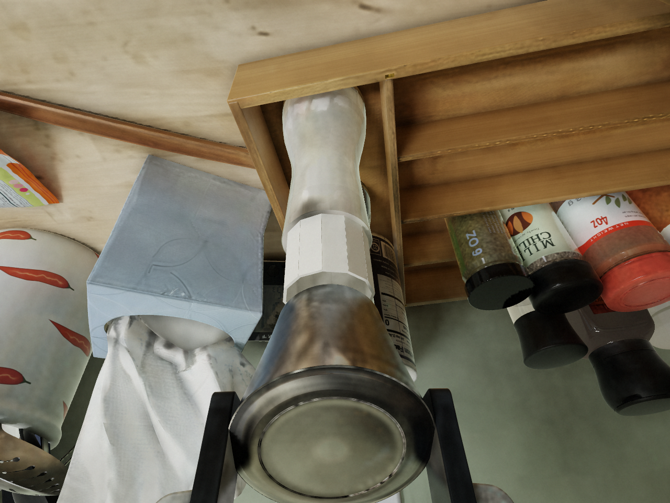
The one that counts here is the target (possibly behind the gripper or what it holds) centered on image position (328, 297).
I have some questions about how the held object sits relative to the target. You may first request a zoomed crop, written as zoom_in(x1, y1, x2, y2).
zoom_in(200, 203, 500, 503)
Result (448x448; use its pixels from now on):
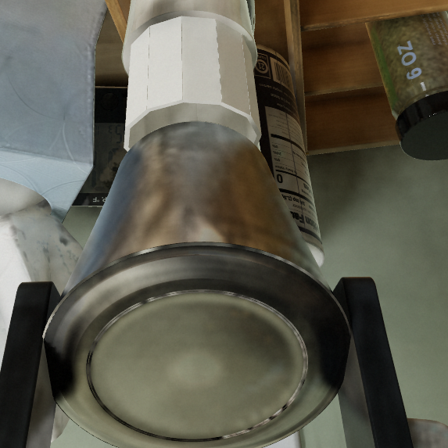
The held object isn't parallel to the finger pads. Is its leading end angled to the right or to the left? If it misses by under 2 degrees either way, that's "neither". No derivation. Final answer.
neither
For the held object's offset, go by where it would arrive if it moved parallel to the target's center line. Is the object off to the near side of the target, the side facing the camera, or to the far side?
far
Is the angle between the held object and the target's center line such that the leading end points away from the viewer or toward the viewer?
away
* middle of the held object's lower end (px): [193, 188]
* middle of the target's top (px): [192, 141]
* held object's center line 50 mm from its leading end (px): [197, 326]
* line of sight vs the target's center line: 56.7 degrees
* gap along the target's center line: 12 mm
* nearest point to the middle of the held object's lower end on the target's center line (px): [193, 175]
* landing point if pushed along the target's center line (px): [192, 155]
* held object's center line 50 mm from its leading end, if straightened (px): [198, 370]
